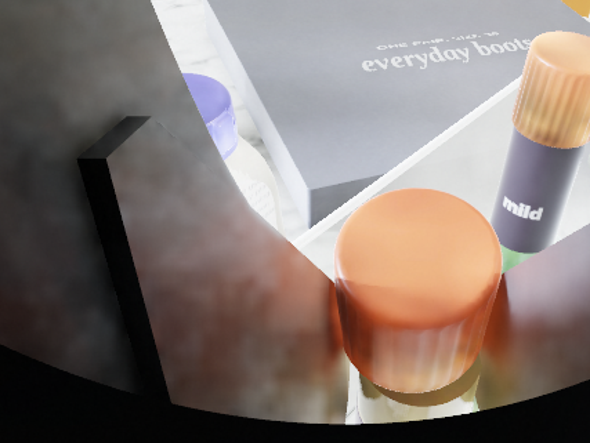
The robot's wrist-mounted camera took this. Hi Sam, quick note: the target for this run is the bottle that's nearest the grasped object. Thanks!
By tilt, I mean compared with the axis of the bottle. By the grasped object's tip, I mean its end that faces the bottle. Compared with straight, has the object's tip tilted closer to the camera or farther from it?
Farther from the camera.
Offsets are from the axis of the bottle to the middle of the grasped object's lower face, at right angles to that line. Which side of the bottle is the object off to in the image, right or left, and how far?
Left, 2.0 mm
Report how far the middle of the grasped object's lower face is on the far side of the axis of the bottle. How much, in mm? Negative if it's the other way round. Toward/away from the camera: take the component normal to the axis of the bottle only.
+2.4
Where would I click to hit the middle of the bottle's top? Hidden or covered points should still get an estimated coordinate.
[422, 351]
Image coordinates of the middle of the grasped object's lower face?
[413, 324]
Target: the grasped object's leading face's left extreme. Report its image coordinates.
[340, 316]
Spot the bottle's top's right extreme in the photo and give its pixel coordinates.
[483, 358]
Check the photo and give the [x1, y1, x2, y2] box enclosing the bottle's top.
[361, 303, 483, 406]
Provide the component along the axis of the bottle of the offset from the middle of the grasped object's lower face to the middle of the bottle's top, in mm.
3.8 mm
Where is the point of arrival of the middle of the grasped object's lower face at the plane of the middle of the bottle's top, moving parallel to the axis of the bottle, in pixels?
[411, 338]
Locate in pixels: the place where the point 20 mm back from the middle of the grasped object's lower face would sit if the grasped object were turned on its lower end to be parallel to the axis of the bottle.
[423, 237]
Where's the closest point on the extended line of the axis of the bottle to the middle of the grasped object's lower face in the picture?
[424, 337]
